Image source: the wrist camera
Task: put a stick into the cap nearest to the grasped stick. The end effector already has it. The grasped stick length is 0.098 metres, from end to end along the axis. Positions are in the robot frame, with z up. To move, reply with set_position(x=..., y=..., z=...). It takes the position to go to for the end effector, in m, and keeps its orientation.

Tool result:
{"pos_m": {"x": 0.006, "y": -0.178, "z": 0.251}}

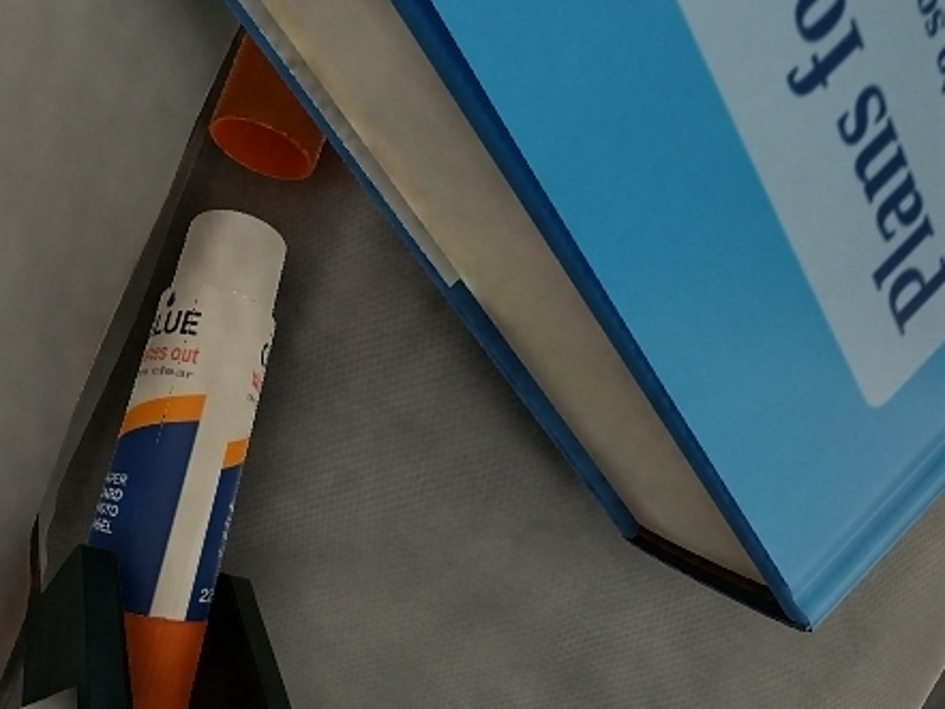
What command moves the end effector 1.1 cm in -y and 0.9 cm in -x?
set_position(x=-0.003, y=-0.189, z=0.251)
